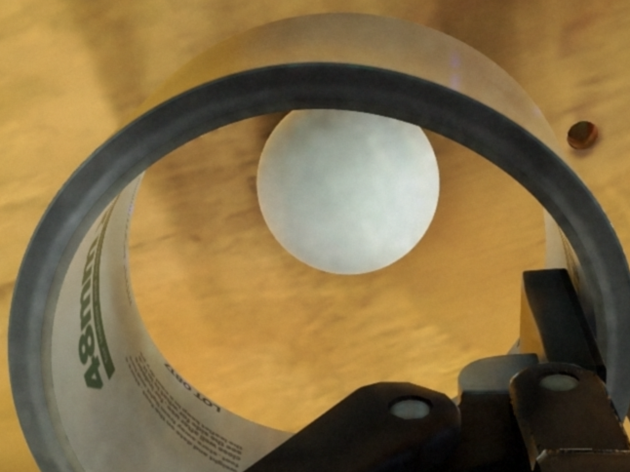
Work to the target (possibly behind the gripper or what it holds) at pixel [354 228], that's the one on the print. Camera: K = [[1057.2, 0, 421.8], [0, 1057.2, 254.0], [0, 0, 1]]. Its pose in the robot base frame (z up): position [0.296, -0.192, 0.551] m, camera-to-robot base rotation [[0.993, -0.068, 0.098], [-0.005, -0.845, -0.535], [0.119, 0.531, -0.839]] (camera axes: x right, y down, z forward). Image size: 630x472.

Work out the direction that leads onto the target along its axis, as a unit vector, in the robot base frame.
[0.00, 0.00, -1.00]

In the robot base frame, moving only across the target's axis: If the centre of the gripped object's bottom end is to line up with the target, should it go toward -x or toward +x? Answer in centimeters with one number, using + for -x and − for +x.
-0.45

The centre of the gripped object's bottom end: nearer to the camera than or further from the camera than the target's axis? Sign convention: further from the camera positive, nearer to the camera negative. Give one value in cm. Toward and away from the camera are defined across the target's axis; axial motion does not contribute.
-0.55

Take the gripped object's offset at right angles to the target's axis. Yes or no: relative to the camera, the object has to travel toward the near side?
No

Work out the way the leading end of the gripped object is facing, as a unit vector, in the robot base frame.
[0.09, -0.21, -0.97]

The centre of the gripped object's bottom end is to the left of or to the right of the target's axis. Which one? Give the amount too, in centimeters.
0.42 cm left

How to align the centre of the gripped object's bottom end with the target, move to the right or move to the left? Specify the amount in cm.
0.42 cm right

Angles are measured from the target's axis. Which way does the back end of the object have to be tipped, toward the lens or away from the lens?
Away from the lens

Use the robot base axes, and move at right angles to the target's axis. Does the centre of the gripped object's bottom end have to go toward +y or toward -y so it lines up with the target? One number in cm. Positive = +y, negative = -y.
-0.53

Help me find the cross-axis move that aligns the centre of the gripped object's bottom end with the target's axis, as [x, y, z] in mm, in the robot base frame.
[4.5, -5.3, 0.0]

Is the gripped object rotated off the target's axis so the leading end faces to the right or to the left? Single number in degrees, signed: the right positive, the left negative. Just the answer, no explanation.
+5

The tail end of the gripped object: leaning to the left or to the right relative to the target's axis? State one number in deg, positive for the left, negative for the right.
+5
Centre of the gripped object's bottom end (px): (335, 252)
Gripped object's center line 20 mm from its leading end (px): (329, 293)
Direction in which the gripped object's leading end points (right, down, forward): [-0.03, -0.35, 0.94]
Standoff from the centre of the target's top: 1.69 cm
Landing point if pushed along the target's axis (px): (330, 207)
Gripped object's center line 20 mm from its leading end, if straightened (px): (340, 313)
